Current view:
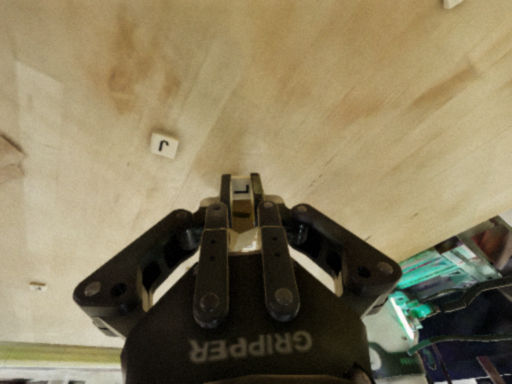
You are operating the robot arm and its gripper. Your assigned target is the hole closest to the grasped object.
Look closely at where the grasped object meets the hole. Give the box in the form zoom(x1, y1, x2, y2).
zoom(180, 150, 280, 250)
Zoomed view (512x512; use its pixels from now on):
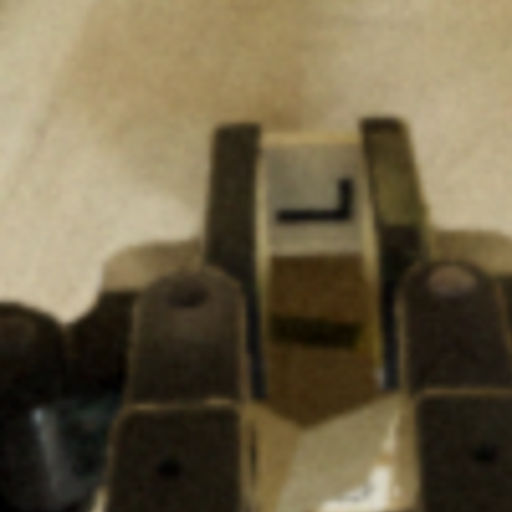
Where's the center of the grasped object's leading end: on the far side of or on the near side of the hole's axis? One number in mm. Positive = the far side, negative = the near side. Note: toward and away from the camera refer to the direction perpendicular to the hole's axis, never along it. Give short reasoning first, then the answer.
Leading end at (317, 248), hole at (302, 331)
Gap along the axis ≈ 12.9 mm
Pushed straight in, it lands at (301, 303)
Its miss has a component of 26.5 px to the far side
Scale that way ≈ 4.65 px/mm
Offset = 26.5 / 4.65 = 5.7 mm
=> 5.7
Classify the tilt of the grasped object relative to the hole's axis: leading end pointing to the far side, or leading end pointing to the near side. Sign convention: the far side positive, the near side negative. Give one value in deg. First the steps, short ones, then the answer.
If it were straight, the grasped object would be seen about 46° from end-on
It's seen about 59° from end-on
Its tail end leans 59 - 46 = 13° to the far side, so its leading end points to the near side
=> -13
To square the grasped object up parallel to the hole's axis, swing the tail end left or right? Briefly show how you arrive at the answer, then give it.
Leading end at (317, 248)
10 mm back along its center line: (315, 191)
If it were straight, that would be at (331, 202)
The difference has a component of 18.4 px left
At about 6.7 px/mm, that's 18.4 / 6.7 = 2.7 mm
Its tail end leans asin(2.7 / 10) = 16° that way, so its leading end points right
=> Right
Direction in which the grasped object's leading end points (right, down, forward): [0.00, 0.87, 0.49]
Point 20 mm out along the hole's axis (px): (328, 244)
